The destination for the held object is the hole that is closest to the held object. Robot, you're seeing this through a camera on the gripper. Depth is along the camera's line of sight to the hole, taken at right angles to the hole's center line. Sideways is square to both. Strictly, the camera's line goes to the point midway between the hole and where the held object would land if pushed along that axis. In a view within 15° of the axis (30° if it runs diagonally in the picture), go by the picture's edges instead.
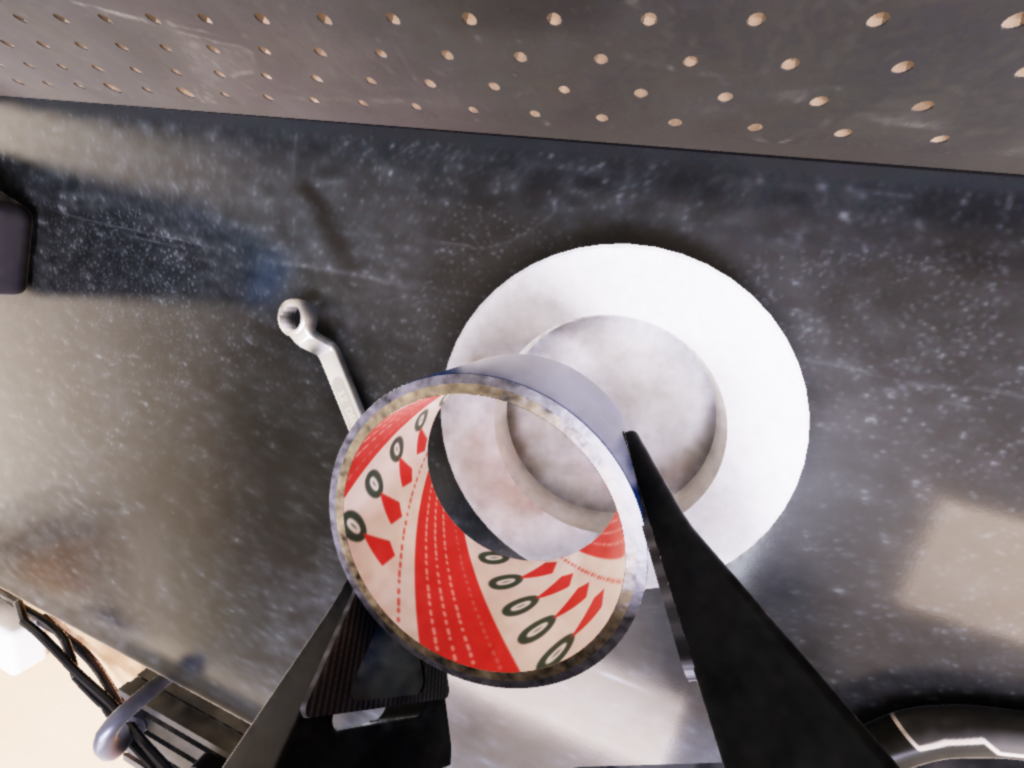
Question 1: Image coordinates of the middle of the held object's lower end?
x=518, y=467
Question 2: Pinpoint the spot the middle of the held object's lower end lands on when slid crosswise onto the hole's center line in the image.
x=599, y=440
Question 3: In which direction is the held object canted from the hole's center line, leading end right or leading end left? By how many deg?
0°
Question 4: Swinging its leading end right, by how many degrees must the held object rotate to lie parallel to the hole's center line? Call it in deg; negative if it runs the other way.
0
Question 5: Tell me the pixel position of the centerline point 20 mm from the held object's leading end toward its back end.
x=503, y=491
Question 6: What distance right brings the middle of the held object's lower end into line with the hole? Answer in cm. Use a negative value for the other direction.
2.1
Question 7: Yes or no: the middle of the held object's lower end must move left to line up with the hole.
No
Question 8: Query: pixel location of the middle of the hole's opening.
x=601, y=429
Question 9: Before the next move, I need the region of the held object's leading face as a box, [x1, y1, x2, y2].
[416, 353, 639, 572]
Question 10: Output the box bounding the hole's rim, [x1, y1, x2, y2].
[494, 314, 727, 533]
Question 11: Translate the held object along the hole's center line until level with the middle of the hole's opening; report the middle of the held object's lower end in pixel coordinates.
x=527, y=454
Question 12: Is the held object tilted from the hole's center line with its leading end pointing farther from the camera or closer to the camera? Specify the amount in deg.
0°
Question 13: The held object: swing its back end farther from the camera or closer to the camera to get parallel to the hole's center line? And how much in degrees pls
0°
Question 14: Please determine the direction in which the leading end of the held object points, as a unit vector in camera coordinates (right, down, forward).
[0.27, -0.17, 0.95]
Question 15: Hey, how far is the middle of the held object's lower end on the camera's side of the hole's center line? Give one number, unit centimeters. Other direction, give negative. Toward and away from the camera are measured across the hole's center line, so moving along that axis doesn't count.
-2.3
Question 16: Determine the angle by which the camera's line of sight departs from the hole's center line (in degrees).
17
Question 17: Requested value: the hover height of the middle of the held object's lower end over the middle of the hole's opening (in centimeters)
1.4
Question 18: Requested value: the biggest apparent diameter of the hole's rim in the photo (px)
234
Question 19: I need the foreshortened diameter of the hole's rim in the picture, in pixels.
217
